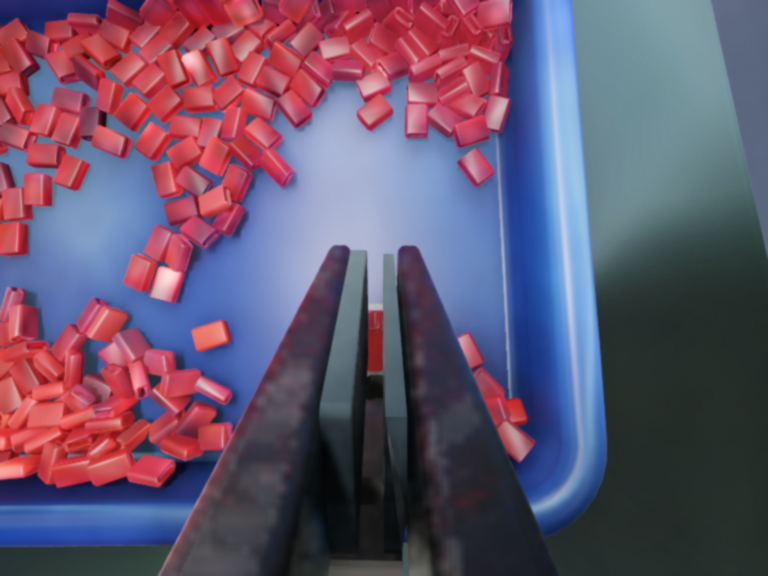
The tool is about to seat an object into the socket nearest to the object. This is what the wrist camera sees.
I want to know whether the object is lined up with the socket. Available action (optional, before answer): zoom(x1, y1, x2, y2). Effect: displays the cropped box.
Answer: zoom(300, 290, 450, 440)
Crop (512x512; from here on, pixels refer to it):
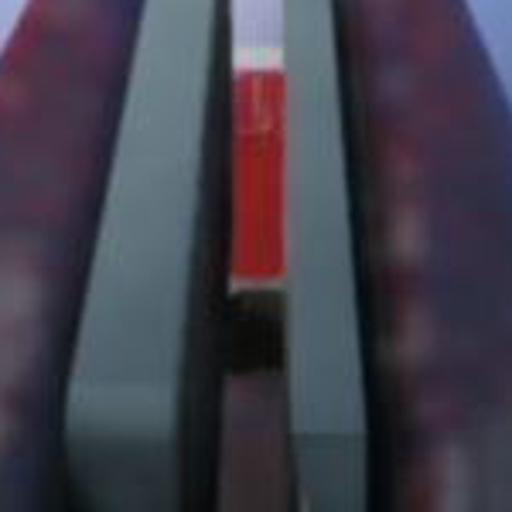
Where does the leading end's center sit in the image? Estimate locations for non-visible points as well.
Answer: (257, 242)
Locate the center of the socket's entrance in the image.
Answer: (259, 331)
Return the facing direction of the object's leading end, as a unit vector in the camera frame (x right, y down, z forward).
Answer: [0.00, 0.84, 0.54]
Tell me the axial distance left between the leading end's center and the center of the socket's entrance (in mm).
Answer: 7.0 mm
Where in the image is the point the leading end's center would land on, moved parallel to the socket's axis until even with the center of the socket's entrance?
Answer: (259, 332)
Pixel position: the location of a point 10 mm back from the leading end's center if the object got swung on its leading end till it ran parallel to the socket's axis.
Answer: (253, 104)
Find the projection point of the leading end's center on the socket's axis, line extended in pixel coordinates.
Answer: (257, 241)
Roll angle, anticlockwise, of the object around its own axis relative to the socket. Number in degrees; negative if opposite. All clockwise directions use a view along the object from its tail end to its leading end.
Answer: 2
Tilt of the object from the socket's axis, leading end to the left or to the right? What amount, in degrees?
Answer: left, 1°
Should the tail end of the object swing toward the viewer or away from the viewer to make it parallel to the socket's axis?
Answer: away
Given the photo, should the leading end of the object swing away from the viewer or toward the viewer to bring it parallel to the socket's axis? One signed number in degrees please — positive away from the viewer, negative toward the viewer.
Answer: -9
